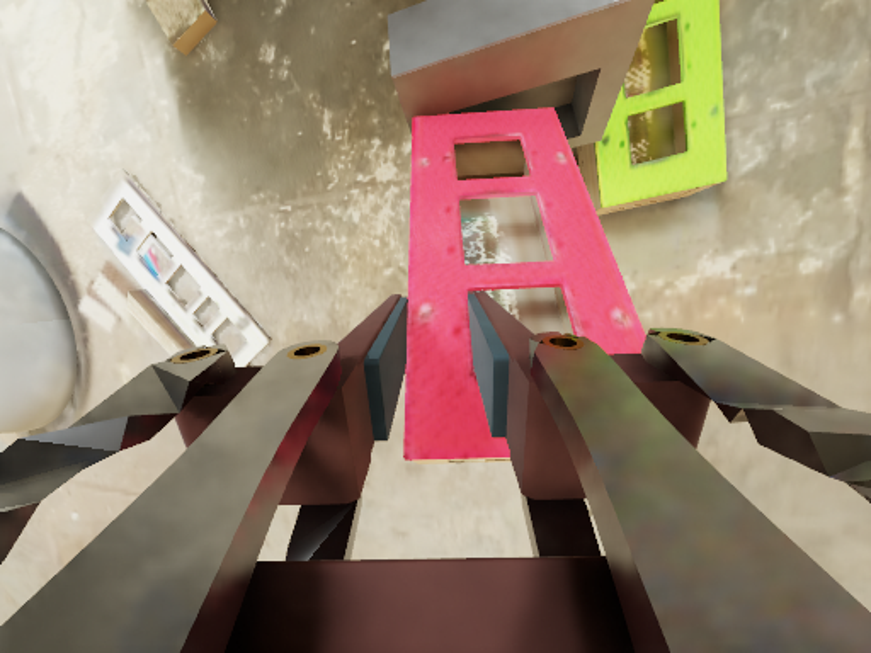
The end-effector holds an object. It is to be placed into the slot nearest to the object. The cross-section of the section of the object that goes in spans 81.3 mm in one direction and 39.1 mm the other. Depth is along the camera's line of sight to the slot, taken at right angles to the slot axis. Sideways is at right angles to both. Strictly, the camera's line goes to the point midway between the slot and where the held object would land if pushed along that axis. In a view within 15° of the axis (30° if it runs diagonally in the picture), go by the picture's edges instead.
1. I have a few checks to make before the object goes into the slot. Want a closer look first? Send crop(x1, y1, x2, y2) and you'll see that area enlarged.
crop(280, 0, 690, 410)
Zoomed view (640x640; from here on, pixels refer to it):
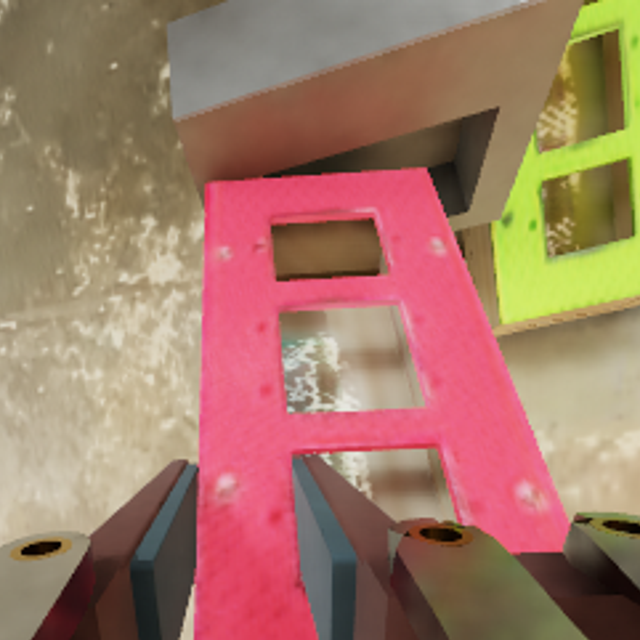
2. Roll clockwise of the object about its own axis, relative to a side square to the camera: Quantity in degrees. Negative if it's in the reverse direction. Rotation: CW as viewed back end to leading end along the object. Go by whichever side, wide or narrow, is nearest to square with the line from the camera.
14
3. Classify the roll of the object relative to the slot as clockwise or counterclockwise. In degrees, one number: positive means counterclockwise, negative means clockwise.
-11
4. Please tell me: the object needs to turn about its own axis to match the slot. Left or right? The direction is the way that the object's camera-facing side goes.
left
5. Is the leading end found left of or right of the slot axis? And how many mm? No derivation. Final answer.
24.9 mm left
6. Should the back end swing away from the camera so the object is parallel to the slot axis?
yes
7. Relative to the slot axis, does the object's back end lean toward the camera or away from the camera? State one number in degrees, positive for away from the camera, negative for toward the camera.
-12
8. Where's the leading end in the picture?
(310, 229)
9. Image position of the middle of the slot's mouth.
(370, 195)
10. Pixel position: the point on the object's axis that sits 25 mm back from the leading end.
(316, 268)
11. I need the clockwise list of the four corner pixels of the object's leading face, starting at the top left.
(205, 182), (426, 167), (398, 268), (216, 279)
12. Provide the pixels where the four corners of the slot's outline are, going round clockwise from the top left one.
(259, 176), (500, 106), (468, 212), (275, 261)
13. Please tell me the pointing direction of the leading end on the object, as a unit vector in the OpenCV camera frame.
[-0.02, -0.89, 0.46]
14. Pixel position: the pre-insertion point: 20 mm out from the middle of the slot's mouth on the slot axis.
(379, 235)
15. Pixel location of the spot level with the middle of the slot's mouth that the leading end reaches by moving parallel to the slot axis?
(308, 216)
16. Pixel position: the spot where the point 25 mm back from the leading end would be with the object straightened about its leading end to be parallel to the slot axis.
(318, 279)
